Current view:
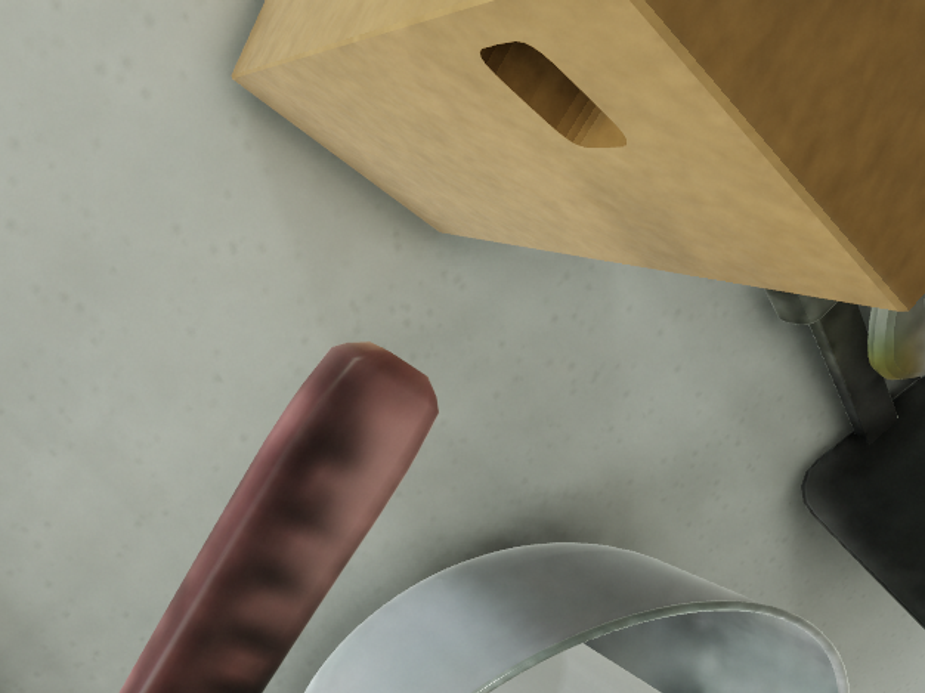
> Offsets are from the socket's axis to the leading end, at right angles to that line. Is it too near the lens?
Yes
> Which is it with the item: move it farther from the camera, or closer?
Move it farther from the camera, 6.2 mm.
